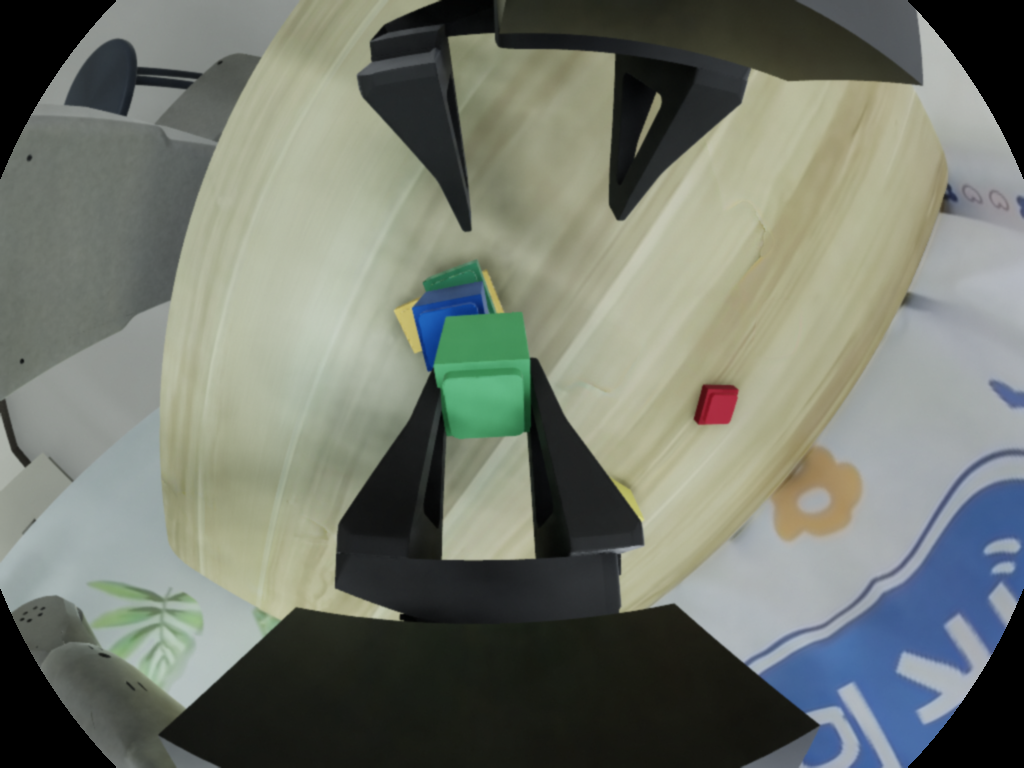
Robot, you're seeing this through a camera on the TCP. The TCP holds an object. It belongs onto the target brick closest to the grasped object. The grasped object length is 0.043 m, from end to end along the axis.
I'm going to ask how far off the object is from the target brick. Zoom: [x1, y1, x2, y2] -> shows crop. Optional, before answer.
[350, 250, 570, 470]
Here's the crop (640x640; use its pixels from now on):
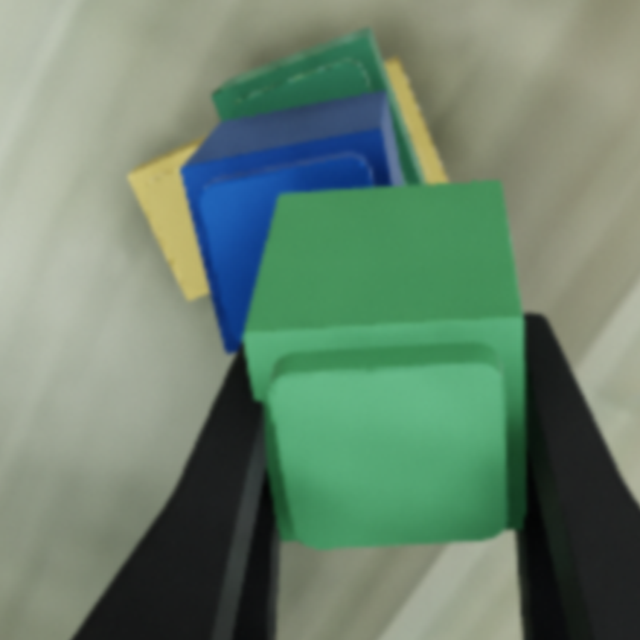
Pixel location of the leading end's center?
(397, 281)
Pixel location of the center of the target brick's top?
(296, 254)
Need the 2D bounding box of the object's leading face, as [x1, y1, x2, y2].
[277, 178, 506, 376]
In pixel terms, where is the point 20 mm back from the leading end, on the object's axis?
(394, 355)
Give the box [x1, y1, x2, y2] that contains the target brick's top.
[192, 153, 398, 349]
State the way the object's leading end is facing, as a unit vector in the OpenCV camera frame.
[-0.04, -0.57, 0.82]
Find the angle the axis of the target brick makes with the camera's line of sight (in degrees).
18
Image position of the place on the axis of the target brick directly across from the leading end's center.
(293, 263)
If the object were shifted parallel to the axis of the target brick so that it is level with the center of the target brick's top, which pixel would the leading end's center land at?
(397, 271)
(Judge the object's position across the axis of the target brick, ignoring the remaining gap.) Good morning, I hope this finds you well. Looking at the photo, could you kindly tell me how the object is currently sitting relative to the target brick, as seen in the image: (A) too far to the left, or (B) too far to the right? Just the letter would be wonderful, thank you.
B
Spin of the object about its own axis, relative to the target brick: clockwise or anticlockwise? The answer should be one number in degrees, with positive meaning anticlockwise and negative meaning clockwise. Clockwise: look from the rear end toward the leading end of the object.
-6
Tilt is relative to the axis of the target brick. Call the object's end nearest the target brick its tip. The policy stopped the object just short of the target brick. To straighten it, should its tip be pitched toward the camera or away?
Its tip should be pitched away from the camera.
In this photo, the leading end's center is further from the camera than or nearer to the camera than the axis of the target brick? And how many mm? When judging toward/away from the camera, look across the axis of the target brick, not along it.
0.3 mm further
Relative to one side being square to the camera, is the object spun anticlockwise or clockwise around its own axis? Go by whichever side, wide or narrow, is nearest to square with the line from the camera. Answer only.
Anticlockwise
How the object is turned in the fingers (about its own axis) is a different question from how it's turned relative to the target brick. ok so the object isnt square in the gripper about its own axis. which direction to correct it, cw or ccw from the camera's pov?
cw
